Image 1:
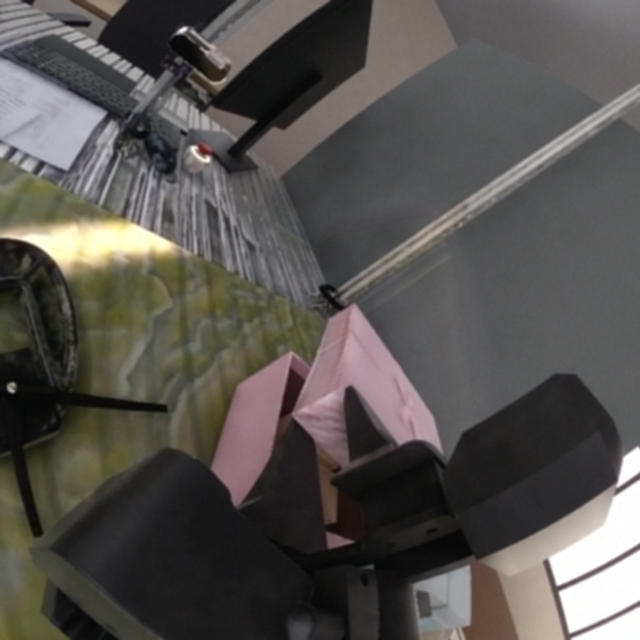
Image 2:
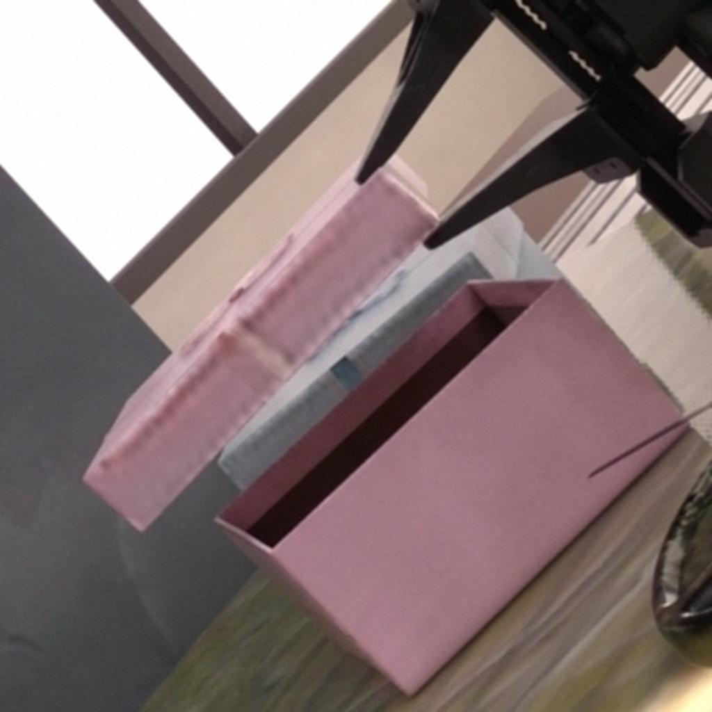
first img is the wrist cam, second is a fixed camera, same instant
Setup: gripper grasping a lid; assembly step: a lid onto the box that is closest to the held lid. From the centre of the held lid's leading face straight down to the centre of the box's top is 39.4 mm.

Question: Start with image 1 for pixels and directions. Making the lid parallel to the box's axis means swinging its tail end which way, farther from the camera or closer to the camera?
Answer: Closer
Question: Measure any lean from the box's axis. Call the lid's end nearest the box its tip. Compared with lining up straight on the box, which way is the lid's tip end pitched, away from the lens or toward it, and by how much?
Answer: Toward the lens, 5°
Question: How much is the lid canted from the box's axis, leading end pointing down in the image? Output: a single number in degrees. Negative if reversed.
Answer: 1
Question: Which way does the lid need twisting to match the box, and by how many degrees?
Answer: Counterclockwise, 14°
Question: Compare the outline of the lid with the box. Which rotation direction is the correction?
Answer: Counterclockwise
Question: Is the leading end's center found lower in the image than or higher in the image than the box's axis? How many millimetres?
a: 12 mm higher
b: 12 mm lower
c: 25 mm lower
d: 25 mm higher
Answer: a
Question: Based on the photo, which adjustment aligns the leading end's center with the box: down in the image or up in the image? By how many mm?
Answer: Down, 12 mm
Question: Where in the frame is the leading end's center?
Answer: (374, 425)
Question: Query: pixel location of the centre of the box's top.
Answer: (340, 456)
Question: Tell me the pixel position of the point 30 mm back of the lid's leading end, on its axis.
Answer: (407, 408)
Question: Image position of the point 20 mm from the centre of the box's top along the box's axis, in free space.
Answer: (360, 448)
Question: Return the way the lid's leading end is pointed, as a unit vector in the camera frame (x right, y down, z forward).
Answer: [-0.79, 0.53, 0.30]
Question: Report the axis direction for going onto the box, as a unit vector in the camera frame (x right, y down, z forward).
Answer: [-0.76, 0.53, 0.38]
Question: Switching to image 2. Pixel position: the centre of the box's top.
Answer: (376, 406)
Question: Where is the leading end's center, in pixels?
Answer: (296, 346)
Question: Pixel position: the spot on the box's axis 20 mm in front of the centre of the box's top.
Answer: (341, 368)
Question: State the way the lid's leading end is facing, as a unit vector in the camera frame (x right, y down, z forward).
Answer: [0.72, 0.68, 0.10]
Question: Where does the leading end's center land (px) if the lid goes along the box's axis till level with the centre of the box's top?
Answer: (365, 421)
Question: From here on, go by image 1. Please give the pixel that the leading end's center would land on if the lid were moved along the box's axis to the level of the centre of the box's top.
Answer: (334, 444)
